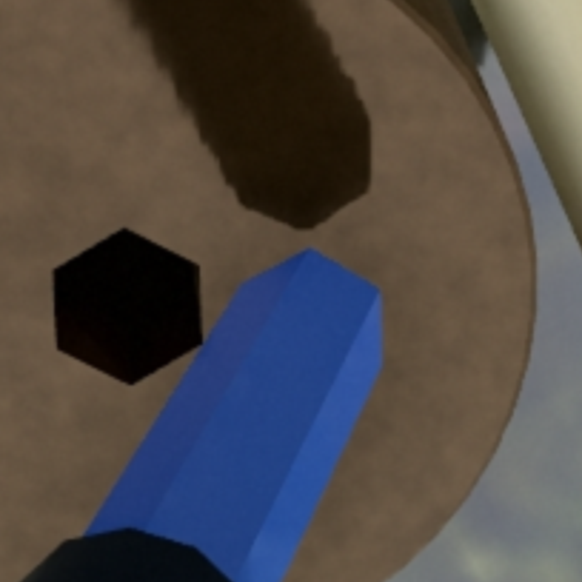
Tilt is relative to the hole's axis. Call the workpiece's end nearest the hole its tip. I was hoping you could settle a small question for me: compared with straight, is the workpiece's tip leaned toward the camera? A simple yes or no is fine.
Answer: No
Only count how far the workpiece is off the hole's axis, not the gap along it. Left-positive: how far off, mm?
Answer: -10.7 mm
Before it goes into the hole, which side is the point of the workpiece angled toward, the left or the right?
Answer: It's angled toward the right.
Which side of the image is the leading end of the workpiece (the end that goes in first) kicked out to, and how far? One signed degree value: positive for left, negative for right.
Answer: -14.3°
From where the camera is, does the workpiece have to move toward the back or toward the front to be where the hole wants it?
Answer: back
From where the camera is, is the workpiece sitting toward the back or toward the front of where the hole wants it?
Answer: front
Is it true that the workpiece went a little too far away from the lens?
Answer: No
